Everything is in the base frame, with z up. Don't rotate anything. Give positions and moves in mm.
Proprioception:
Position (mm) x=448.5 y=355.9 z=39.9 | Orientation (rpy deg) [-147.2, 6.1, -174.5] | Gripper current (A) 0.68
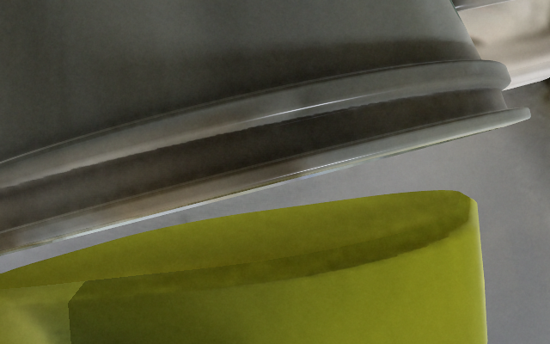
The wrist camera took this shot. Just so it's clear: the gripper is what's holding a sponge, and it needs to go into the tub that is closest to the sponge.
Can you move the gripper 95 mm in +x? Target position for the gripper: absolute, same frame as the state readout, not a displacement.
x=543.5 y=355.9 z=39.9
